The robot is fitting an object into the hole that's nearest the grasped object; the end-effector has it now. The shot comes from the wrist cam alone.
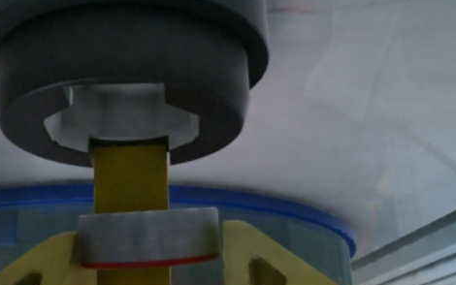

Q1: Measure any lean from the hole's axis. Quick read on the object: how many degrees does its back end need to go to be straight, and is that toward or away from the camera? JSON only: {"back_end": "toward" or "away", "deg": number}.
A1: {"back_end": "toward", "deg": 16}
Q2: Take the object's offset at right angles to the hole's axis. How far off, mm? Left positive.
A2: -4 mm
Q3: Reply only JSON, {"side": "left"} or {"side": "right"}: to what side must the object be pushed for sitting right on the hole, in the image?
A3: {"side": "left"}
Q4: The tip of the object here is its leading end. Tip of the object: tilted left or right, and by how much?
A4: Left by 3°
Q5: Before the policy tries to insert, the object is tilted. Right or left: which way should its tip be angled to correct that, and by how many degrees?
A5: Right, 3 degrees
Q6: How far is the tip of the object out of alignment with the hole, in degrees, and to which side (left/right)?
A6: 3 degrees, left
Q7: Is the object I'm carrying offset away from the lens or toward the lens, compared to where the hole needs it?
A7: It's offset toward the lens.
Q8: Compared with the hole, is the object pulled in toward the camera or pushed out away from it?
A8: Pulled in
